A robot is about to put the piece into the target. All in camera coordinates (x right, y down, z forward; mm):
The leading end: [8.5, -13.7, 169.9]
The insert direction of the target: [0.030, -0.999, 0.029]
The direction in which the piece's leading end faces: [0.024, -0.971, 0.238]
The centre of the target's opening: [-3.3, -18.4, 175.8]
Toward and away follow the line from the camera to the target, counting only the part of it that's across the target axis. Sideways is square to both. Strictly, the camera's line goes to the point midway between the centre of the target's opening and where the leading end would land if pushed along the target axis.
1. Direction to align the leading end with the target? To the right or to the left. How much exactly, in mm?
12 mm left
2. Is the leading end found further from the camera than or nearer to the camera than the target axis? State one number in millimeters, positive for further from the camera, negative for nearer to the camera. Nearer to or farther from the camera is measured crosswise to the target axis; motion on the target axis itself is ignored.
-6
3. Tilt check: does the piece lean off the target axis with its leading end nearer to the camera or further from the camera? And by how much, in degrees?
12° further
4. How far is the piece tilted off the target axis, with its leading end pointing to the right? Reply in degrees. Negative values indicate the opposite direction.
0
